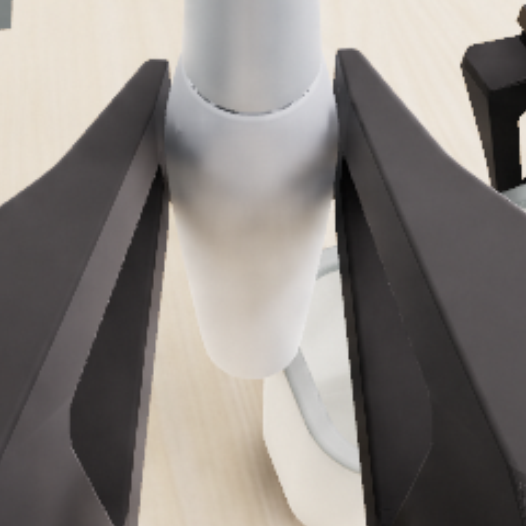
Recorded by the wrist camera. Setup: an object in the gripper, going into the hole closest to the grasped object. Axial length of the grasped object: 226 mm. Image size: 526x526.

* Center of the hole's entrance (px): [362, 359]
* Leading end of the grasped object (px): [251, 337]
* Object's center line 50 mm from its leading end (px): [251, 288]
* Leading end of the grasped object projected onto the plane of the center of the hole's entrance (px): [250, 353]

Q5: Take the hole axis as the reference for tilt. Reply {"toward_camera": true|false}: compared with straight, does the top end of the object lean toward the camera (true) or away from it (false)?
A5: {"toward_camera": true}

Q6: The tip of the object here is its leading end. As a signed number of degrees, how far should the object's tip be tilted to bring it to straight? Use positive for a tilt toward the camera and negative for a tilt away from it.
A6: +12.2°
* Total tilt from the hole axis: 12.3 degrees
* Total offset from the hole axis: 29.6 mm
